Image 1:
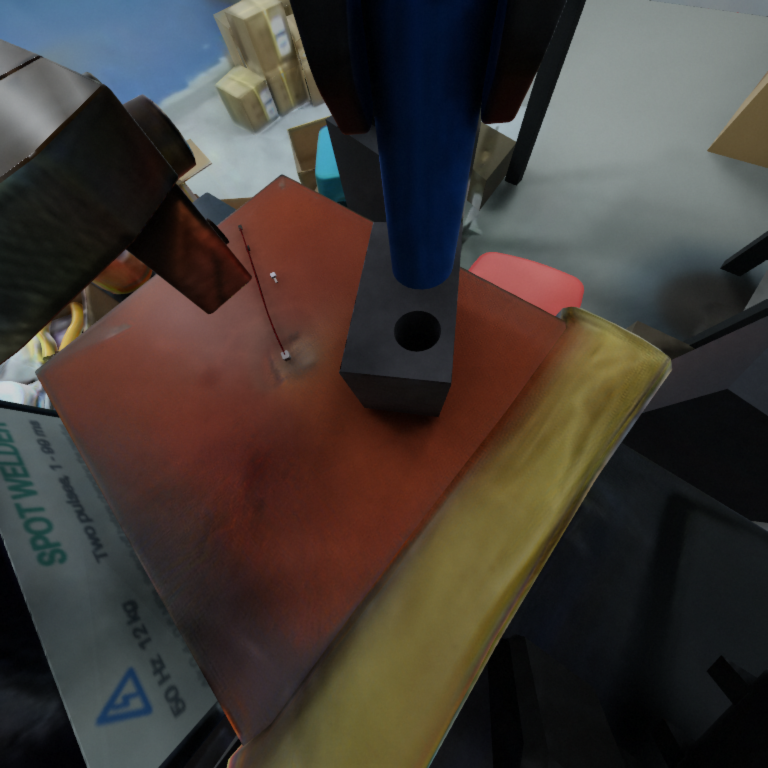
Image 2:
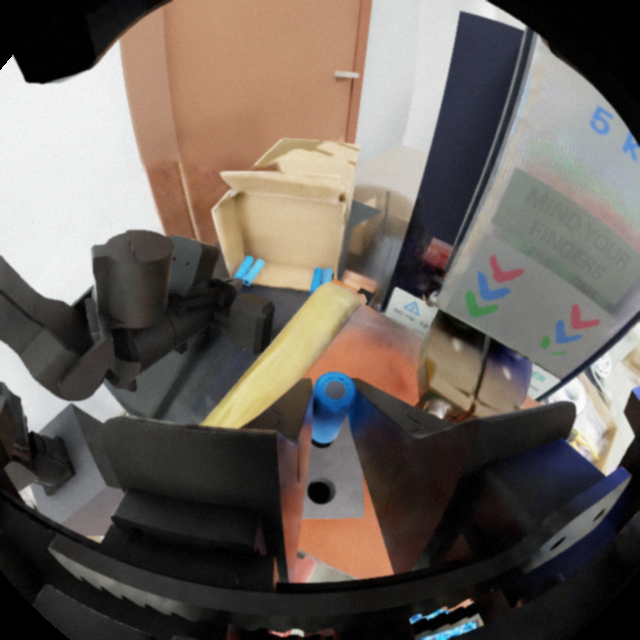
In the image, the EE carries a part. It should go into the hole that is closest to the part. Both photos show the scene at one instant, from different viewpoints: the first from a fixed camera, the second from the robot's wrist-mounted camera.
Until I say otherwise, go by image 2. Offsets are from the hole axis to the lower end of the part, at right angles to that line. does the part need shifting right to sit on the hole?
yes
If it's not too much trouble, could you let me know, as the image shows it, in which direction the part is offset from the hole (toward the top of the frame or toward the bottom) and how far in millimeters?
Toward the bottom of the frame, 3 mm
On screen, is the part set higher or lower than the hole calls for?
lower
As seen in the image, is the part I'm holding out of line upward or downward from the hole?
downward
